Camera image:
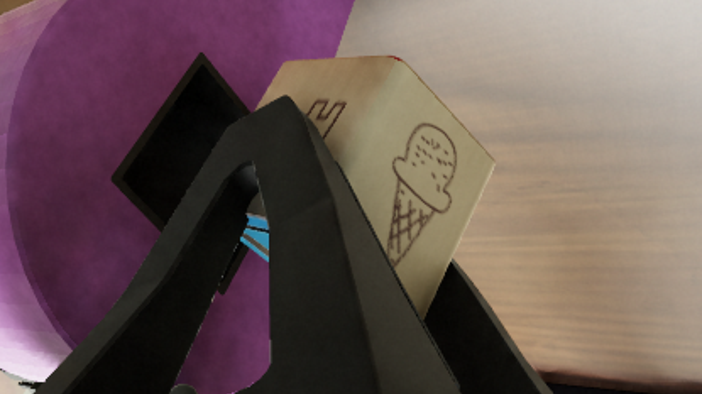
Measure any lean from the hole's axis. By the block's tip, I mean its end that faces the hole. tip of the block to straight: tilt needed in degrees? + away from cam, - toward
-10°

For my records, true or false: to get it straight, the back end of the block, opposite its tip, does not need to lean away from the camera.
False

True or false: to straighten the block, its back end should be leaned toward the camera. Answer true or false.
false

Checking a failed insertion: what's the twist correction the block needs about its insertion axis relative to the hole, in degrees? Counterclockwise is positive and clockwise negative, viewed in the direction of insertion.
-8°

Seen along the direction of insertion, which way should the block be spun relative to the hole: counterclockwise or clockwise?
It should be spun clockwise.

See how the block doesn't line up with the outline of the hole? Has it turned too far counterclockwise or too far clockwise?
counterclockwise

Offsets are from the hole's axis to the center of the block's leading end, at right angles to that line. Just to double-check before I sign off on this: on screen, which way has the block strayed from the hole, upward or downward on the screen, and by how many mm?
Downward, 2.7 mm

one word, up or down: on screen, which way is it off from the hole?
down

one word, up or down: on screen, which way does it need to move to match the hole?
up

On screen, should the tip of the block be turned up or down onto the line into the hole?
down
